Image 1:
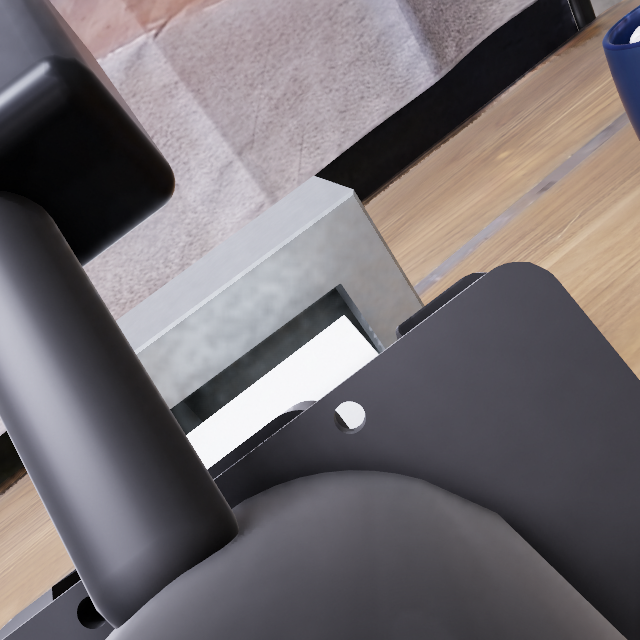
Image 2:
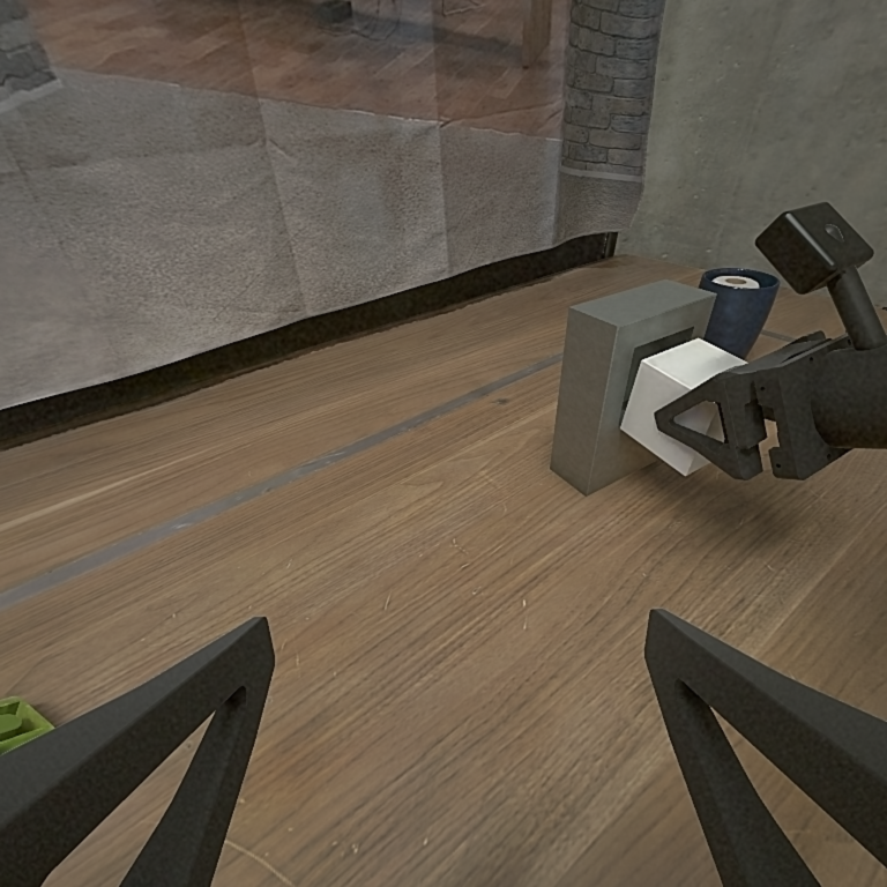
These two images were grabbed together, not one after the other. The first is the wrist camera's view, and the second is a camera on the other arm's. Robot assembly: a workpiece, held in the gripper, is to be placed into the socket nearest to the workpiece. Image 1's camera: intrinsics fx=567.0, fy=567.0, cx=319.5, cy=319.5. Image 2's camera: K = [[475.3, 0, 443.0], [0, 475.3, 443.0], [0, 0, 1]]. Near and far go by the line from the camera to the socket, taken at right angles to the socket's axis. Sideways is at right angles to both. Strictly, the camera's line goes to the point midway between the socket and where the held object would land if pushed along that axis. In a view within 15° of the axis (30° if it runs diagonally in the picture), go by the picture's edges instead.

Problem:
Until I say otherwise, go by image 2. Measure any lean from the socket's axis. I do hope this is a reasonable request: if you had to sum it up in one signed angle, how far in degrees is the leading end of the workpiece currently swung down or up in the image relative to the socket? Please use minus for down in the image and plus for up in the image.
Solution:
+6°
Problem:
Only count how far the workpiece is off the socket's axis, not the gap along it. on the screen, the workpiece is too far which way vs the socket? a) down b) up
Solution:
a
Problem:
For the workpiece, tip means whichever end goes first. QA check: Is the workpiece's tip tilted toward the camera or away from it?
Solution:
The tip is tilted 2° toward the camera.
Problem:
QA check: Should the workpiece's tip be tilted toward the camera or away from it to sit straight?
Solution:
The tip should be tilted 2° away from the camera.
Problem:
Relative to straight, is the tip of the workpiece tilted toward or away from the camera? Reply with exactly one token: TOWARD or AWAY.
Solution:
TOWARD
